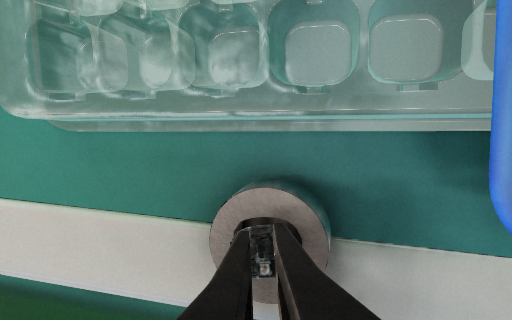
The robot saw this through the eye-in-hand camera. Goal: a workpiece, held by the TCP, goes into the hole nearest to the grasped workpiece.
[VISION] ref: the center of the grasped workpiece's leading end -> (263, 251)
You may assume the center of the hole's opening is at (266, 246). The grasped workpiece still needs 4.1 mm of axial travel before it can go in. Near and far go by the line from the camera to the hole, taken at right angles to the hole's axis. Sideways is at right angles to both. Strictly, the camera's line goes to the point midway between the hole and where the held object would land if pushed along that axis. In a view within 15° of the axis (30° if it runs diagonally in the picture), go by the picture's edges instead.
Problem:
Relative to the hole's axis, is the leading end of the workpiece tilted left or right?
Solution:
Left
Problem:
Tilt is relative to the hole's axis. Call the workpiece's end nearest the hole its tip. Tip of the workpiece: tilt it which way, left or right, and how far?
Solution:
16° to the right
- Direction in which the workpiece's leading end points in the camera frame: [-0.02, -0.25, 0.97]
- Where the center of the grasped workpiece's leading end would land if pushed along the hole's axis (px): (265, 247)
